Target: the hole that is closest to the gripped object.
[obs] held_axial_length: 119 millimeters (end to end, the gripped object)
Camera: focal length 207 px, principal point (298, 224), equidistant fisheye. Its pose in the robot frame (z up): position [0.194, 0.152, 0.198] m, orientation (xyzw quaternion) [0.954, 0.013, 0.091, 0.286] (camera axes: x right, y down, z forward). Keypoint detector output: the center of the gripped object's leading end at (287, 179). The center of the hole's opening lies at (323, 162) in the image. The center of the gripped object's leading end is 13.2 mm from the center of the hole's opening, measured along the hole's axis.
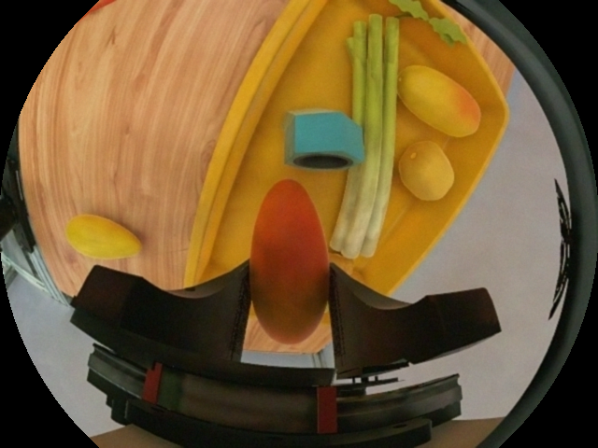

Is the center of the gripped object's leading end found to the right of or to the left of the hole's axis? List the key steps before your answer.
Leading end at (287, 179), hole at (323, 162)
Gap along the axis ≈ 13.2 mm
Pushed straight in, it lands at (287, 160)
Its miss has a component of 35.8 px to the left
Scale that way ≈ 1.41 px/mm
Offset = 35.8 / 1.41 = 25.4 mm
Final answer: Left
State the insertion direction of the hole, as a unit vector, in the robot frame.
[0.02, 0.85, -0.53]
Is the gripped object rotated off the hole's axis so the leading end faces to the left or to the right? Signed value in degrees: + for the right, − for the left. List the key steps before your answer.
Leading end at (287, 179)
50 mm back along its center line: (288, 252)
If it were straight, that would be at (287, 251)
The difference has a component of 1.0 px to the right
At about 1.46 px/mm, that's 1.0 / 1.46 = 0.7 mm
Its back end leans asin(0.7 / 50) = 1° that way, so its leading end points to the left
Final answer: -1
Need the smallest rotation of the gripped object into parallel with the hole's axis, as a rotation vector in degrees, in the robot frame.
[3, 0, 0]
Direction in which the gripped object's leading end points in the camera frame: [-0.01, -1.00, 0.03]
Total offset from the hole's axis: 25.7 mm
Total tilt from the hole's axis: 3 degrees
